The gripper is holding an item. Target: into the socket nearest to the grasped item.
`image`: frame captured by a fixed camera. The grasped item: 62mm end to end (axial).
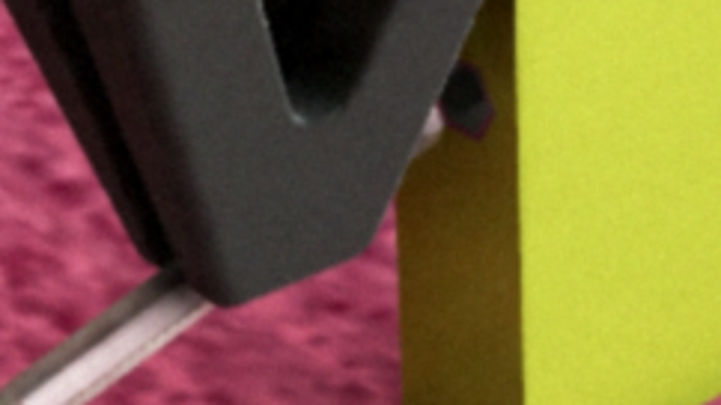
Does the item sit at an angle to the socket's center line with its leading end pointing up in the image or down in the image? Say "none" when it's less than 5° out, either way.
up
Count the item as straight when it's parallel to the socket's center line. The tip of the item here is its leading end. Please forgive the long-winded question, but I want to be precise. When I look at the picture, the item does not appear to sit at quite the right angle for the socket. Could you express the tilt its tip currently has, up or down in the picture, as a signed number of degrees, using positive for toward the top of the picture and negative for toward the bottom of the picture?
+8°
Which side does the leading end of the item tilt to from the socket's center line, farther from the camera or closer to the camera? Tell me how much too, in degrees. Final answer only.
closer, 12°
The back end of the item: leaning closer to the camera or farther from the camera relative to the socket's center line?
farther
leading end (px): (428, 110)
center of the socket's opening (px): (461, 96)
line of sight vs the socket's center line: 53°
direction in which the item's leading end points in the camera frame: [0.76, -0.55, 0.35]
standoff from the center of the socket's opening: 3.3 mm
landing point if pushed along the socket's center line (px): (460, 93)
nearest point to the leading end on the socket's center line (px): (429, 113)
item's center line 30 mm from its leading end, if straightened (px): (125, 271)
